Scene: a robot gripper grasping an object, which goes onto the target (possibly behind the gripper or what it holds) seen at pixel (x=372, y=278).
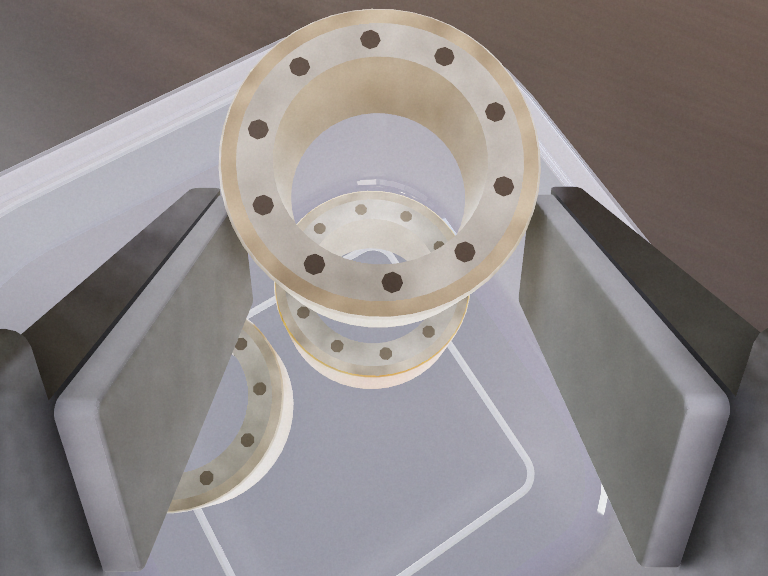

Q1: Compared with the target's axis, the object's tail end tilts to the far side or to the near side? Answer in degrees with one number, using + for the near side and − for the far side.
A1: +10
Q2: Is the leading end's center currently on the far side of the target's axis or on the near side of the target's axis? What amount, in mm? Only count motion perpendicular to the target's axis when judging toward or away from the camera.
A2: Far side, 3 mm
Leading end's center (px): (378, 196)
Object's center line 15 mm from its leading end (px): (380, 165)
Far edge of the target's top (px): (379, 189)
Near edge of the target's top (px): (365, 377)
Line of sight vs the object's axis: 16°
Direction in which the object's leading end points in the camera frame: [-0.03, 0.12, 0.99]
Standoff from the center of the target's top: 32 mm
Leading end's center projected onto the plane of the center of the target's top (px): (373, 265)
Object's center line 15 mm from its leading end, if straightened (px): (381, 146)
